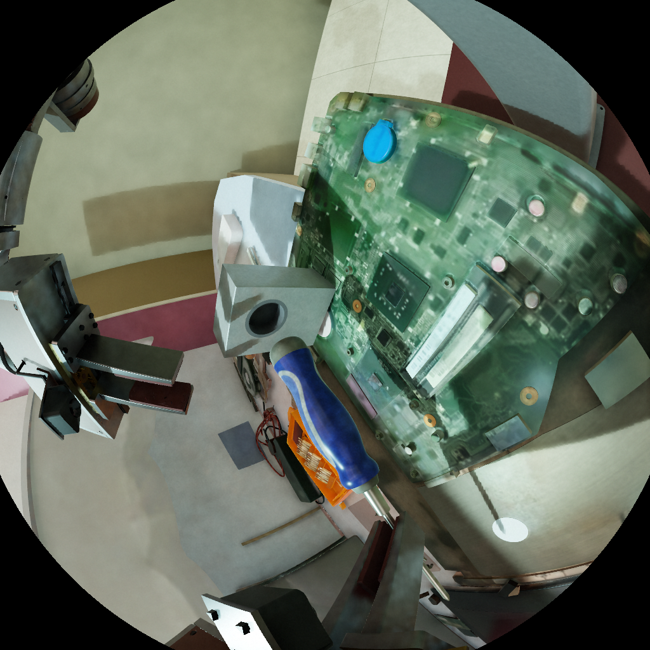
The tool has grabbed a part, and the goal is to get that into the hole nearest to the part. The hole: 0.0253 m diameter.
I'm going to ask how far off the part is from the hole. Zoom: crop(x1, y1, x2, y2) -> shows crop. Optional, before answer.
crop(220, 290, 430, 500)
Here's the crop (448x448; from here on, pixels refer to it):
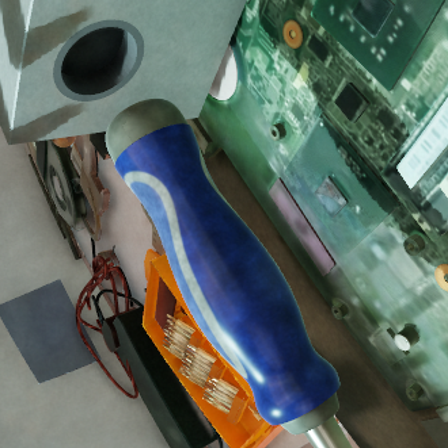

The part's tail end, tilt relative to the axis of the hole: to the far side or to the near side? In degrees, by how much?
far side, 14.4°

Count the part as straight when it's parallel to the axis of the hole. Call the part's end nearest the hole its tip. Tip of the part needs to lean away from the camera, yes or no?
Yes

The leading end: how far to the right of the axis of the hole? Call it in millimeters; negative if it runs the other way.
-0.1
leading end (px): [134, 112]
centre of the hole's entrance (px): [100, 62]
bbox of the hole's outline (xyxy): [61, 27, 137, 95]
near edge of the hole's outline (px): [82, 36]
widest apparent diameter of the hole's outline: 83 px
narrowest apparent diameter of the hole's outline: 59 px
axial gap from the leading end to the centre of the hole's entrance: 23.4 mm
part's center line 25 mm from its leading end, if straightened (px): [180, 176]
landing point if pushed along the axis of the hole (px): [99, 62]
